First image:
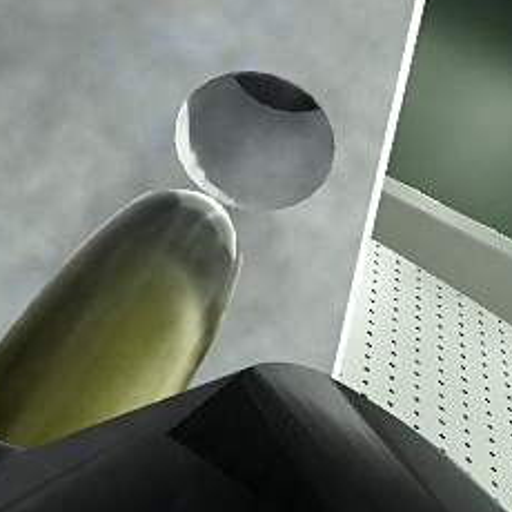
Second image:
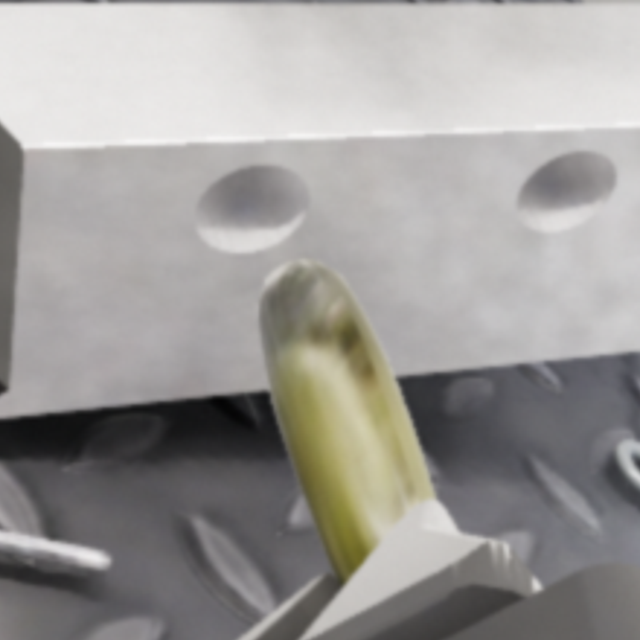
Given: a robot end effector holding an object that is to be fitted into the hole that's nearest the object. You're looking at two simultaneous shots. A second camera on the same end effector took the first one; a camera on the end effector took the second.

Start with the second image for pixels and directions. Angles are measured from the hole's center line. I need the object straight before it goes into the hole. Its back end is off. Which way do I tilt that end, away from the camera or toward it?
Toward the camera.
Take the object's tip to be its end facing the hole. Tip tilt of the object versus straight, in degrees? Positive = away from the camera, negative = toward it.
-9°
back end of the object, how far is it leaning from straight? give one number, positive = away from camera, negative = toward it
+9°
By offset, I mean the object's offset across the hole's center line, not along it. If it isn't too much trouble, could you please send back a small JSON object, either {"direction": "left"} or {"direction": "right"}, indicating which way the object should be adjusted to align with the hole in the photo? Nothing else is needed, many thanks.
{"direction": "left"}
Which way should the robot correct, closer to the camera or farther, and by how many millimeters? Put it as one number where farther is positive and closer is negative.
-5 mm
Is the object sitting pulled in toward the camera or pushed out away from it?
Pushed out away from the camera, 5 mm.
